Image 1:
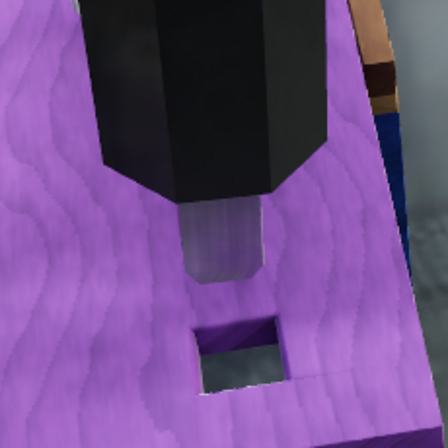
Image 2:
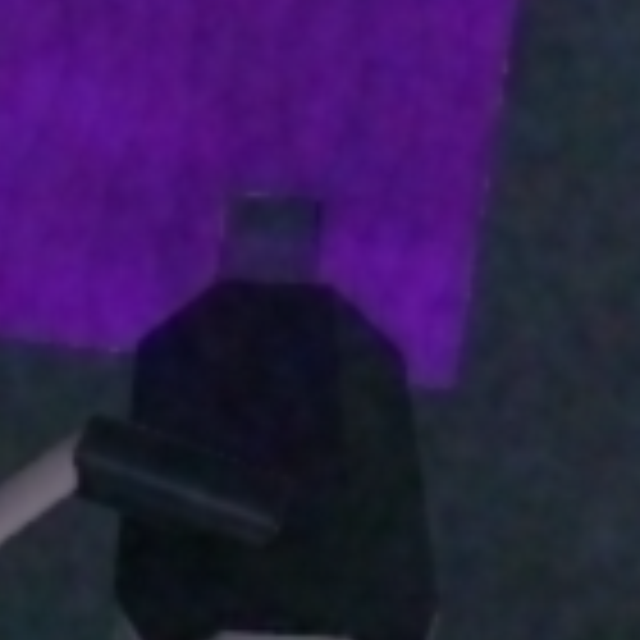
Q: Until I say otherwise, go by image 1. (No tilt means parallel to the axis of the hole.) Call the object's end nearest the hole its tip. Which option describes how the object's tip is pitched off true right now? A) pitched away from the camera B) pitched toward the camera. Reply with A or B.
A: A
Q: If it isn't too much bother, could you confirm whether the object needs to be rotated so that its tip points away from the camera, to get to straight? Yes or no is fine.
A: No
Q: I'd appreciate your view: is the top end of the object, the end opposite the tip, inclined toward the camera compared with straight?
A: Yes
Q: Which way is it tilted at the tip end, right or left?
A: left
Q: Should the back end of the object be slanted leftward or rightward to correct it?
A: It should be slanted leftward.
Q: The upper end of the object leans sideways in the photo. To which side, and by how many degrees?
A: Right, 5°
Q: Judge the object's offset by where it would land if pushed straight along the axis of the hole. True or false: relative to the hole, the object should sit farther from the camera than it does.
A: False
